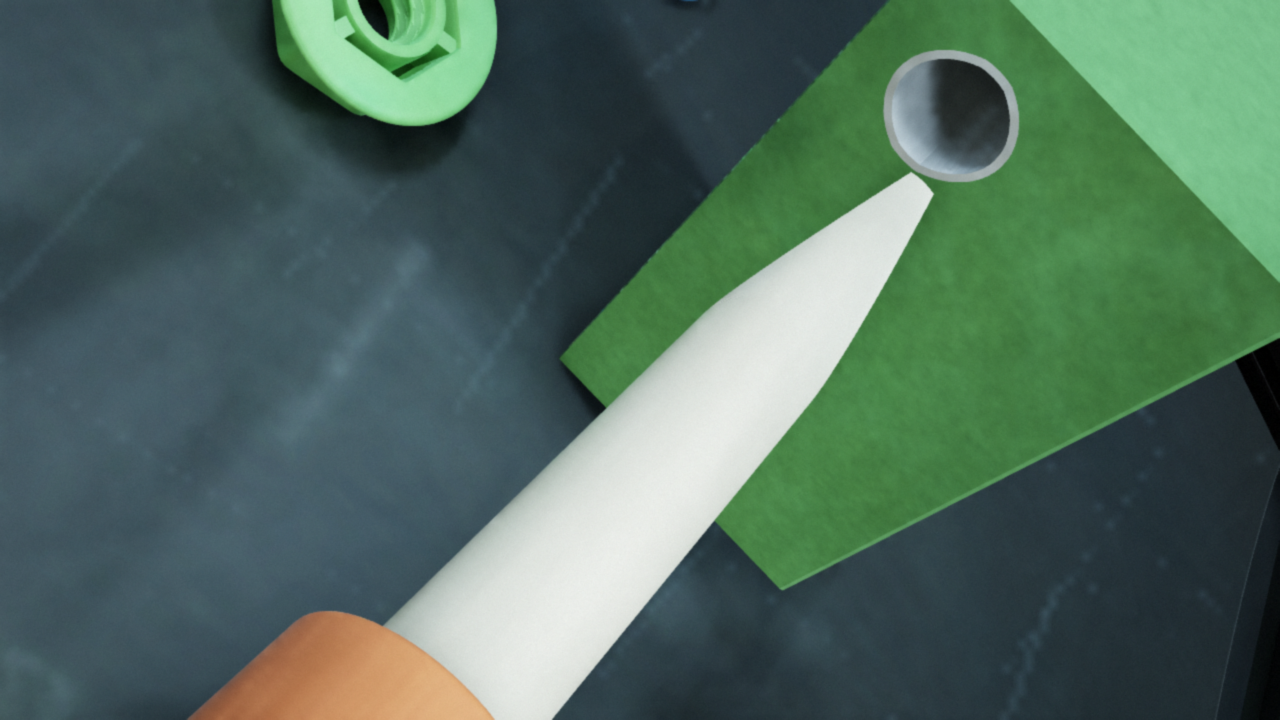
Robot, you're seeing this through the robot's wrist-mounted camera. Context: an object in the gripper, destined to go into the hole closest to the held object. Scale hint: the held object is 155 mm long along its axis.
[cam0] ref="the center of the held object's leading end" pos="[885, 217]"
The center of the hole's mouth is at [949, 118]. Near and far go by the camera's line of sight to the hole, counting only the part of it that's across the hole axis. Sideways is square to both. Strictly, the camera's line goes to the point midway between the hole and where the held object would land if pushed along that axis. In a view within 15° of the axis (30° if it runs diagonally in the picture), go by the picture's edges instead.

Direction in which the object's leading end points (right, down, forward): [0.53, -0.50, 0.68]
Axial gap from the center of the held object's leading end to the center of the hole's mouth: 13 mm
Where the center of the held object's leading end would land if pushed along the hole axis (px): [938, 161]
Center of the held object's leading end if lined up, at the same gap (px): [894, 173]

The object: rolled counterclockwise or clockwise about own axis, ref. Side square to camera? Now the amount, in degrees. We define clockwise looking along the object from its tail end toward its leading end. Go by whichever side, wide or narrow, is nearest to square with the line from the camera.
Clockwise, 3°

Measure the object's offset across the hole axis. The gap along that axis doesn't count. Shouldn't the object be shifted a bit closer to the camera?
Yes

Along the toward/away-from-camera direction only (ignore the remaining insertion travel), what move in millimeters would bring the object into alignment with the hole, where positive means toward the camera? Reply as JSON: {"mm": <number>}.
{"mm": 5}

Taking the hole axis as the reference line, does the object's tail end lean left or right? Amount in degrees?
0°

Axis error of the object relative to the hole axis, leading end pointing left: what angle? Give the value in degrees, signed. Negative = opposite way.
0

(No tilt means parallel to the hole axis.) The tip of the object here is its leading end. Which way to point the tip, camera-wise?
Toward the camera.

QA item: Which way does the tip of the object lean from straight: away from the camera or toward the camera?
The tip leans 6° away from the camera.
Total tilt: 6°
